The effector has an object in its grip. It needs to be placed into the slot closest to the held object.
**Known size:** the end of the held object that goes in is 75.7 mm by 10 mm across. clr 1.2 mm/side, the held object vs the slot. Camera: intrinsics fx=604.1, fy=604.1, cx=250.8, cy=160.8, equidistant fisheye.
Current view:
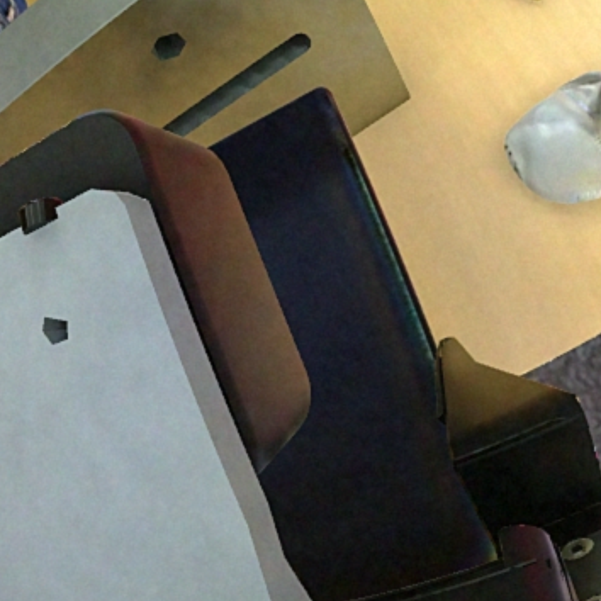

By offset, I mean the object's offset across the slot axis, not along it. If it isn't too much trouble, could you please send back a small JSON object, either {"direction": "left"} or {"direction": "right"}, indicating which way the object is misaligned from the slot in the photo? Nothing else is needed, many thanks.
{"direction": "left"}
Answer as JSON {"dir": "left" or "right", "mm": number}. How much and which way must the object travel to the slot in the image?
{"dir": "right", "mm": 2}
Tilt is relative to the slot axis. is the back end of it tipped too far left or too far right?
left
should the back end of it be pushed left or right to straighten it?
right
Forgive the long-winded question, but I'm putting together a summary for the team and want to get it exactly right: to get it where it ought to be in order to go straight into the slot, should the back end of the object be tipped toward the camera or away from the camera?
Away
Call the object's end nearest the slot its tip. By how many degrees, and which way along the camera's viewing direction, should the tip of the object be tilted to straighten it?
9° toward the camera
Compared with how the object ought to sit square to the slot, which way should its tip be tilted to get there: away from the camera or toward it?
Toward it
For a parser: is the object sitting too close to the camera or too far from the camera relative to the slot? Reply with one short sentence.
It is too far from the camera.
